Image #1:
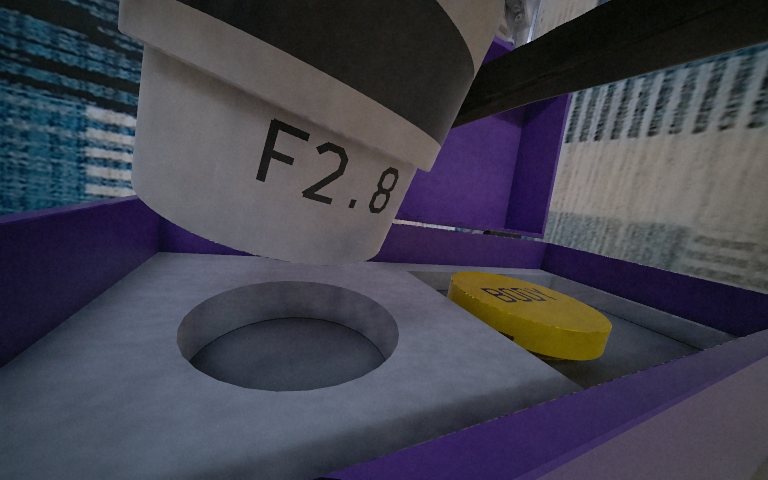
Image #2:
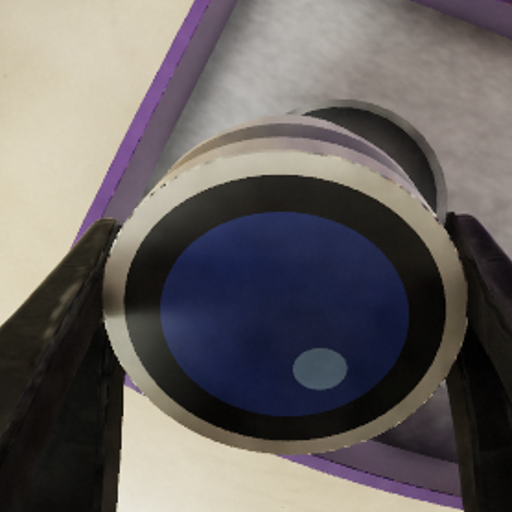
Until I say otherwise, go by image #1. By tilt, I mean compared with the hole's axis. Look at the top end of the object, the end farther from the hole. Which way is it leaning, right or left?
Right
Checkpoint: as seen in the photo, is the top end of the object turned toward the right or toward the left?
right
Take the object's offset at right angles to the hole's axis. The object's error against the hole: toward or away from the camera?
Toward
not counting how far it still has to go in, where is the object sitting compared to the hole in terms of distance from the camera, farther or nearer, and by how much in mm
nearer, 9.7 mm
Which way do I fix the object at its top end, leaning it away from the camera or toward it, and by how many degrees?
Away from the camera, 13°
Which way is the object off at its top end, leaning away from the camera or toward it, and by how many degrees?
Toward the camera, 13°
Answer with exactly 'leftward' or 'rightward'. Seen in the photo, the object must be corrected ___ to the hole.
rightward
